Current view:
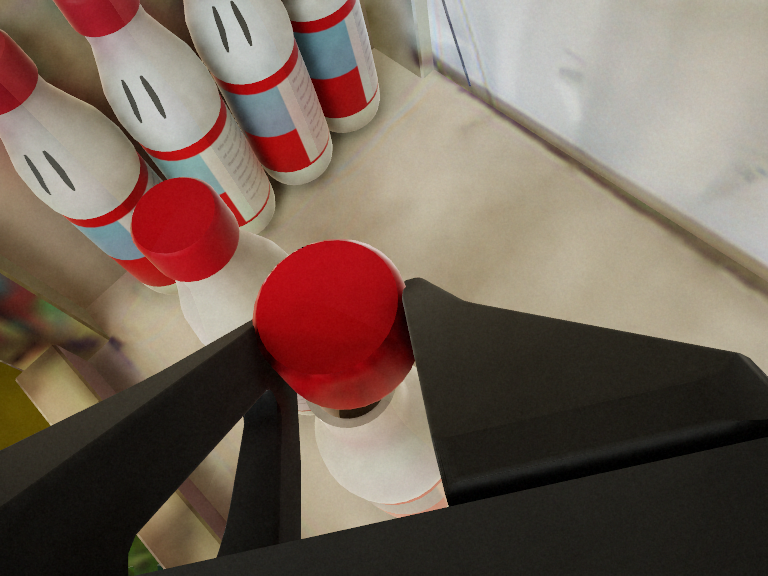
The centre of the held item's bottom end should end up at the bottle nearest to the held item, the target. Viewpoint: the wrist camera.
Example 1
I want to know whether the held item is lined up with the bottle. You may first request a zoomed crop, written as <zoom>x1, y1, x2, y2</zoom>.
<zoom>230, 240, 490, 500</zoom>
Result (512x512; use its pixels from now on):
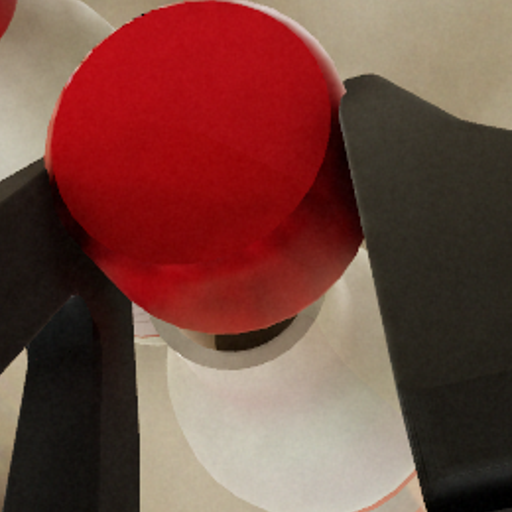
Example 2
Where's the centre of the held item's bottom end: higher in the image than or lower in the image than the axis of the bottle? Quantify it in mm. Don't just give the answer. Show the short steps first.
Bottom at [232, 192], bottle at [234, 275]
Gap along the axis ≈ 33.6 mm
Pushed straight on, it lands at [291, 291]
Its miss has a component of 18.6 px toward the bottom of the picture
Scale that way ≈ 8.77 px/mm
Offset = 18.6 / 8.77 = 2.1 mm
Answer: Lower, 2.1 mm
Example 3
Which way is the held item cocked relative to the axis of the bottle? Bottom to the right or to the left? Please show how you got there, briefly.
Bottom at [232, 192]
10 mm back along its center line: [203, 148]
If it were straight, that would be at [207, 152]
The difference has a component of 4.9 px to the left
At about 12.27 px/mm, that's 4.9 / 12.27 = 0.4 mm
Its top leans asin(0.4 / 10) = 2° that way, so its bottom points to the right
Answer: Right
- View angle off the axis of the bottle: 19°
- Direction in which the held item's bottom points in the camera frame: [0.19, 0.42, 0.89]
